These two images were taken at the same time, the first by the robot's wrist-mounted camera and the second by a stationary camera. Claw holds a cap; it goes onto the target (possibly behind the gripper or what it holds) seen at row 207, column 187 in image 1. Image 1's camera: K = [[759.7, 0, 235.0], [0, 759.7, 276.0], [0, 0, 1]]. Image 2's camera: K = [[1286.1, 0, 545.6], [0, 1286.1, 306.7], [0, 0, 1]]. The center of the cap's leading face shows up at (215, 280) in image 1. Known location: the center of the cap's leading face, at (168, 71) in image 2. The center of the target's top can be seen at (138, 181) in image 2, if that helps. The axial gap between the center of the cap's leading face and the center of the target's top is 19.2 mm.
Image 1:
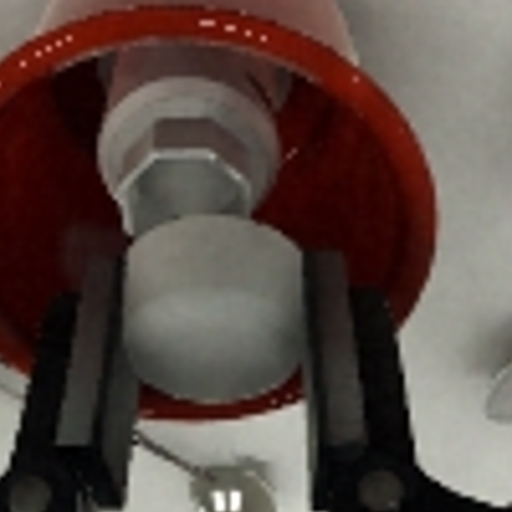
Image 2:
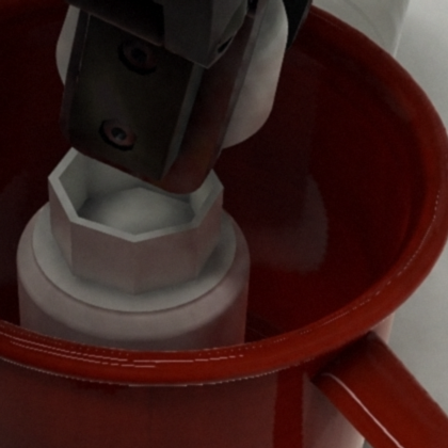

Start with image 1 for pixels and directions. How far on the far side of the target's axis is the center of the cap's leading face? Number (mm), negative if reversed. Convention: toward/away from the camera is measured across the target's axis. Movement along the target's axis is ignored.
2
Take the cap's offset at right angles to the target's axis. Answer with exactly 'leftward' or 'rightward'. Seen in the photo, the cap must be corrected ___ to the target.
leftward
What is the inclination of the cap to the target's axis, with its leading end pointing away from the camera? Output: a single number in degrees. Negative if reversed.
-11
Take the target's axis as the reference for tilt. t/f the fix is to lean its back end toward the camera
true
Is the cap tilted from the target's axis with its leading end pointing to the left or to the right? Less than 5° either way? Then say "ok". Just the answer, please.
ok
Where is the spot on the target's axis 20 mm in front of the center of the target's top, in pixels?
(182, 274)
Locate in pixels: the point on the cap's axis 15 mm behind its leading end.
(212, 353)
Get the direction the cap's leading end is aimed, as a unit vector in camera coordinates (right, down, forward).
[0.01, -0.77, 0.64]
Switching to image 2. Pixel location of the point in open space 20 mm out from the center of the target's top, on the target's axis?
(139, 82)
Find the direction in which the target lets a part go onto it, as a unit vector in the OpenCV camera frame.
[-0.23, 0.66, 0.71]
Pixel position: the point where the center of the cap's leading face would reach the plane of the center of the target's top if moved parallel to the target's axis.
(165, 165)
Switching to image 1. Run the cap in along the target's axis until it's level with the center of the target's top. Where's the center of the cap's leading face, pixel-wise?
(216, 216)
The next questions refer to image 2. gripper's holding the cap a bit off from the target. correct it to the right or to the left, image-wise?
to the left
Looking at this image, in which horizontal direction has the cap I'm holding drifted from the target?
To the right.
